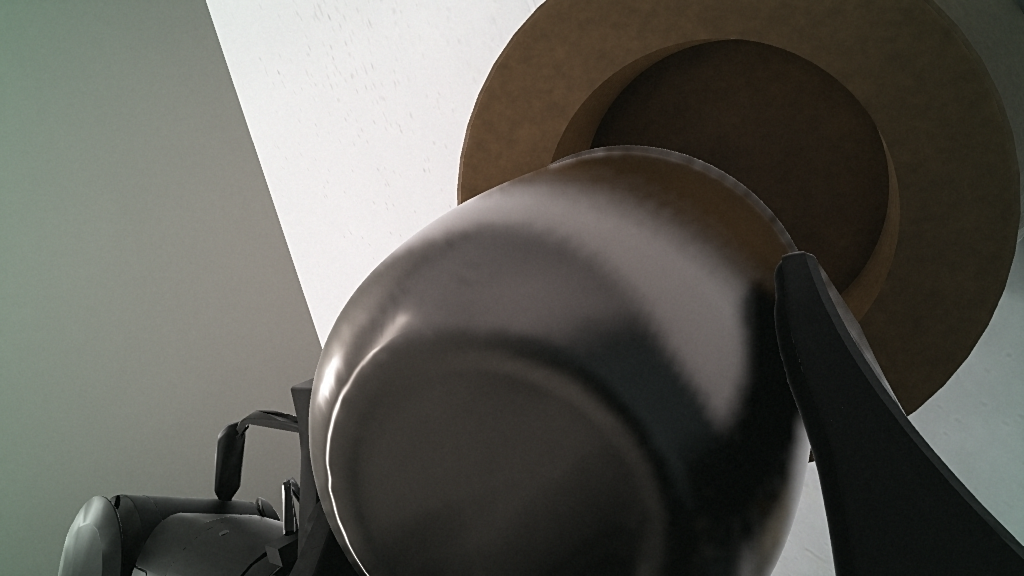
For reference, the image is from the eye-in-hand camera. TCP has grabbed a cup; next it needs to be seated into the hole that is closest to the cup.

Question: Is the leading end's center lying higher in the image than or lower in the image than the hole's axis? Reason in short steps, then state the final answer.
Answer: Leading end at (633, 317), hole at (710, 219)
Gap along the axis ≈ 23.7 mm
Pushed straight in, it lands at (654, 288)
Its miss has a component of 73.7 px toward the bottom of the picture
Scale that way ≈ 4.43 px/mm
Offset = 73.7 / 4.43 = 16.6 mm
Answer: lower
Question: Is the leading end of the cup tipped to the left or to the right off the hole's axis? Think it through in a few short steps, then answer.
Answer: Leading end at (633, 317)
50 mm back along its center line: (553, 431)
If it were straight, that would be at (566, 409)
The difference has a component of 12.8 px to the left
At about 6.42 px/mm, that's 12.8 / 6.42 = 2.0 mm
Its rear end leans asin(2.0 / 50) = 2° that way, so its leading end points to the right
Answer: right
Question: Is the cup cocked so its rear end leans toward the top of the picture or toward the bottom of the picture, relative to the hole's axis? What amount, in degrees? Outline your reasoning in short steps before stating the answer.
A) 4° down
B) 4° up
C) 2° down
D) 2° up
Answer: Leading end at (633, 317)
50 mm back along its center line: (553, 431)
If it were straight, that would be at (566, 409)
The difference has a component of 24.0 px toward the bottom of the picture
At about 6.13 px/mm, that's 24.0 / 6.13 = 3.9 mm
Its rear end leans asin(3.9 / 50) = 4° that way, so its leading end points toward the top of the picture
Answer: A
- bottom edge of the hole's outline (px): (701, 382)
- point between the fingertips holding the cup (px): (579, 371)
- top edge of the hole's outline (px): (721, 38)
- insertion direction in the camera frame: [0.32, -0.25, 0.91]
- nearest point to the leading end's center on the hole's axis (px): (695, 240)
